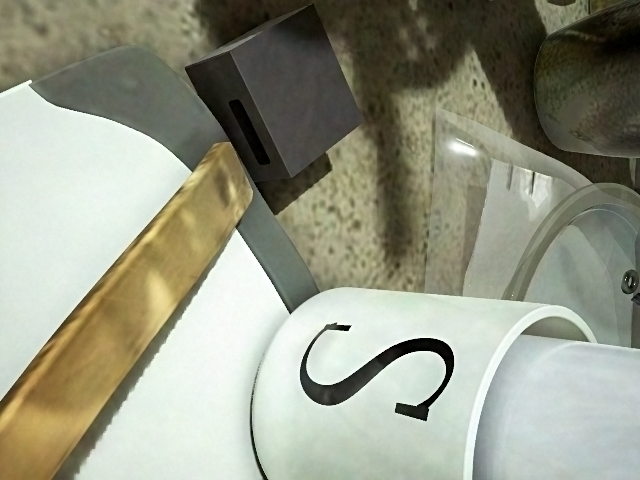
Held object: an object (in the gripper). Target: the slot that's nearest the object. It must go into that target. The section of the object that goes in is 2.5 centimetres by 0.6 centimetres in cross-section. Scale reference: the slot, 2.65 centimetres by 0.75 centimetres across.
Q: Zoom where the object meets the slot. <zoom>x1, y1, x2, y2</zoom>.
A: <zoom>0, 20, 330, 350</zoom>
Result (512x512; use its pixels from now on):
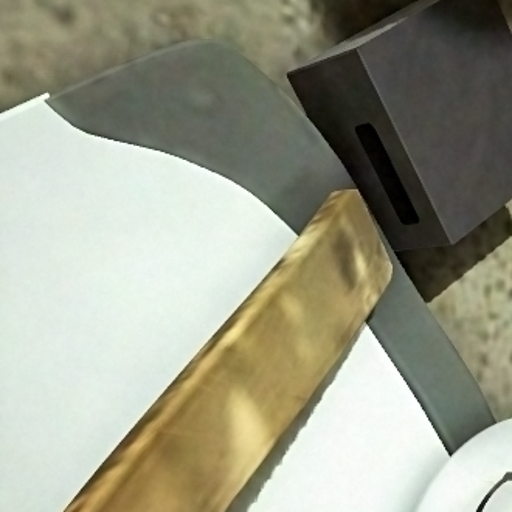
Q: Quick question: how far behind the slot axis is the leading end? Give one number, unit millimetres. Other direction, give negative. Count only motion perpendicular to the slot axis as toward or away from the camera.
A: 3
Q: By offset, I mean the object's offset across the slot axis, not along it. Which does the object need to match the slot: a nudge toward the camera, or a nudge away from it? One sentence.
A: It needs a nudge toward the camera.
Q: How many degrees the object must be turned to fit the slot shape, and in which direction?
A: 6° counterclockwise
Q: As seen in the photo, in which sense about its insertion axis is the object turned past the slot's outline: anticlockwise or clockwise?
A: clockwise
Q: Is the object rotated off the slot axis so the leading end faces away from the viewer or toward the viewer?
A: away
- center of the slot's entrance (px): (387, 175)
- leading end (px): (367, 230)
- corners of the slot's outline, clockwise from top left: (352, 126), (371, 121), (421, 222), (402, 225)
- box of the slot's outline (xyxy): [352, 121, 421, 225]
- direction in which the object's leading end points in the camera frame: [0.24, -0.54, 0.81]
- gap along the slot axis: 12 mm
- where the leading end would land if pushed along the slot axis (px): (399, 206)
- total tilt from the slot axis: 26 degrees
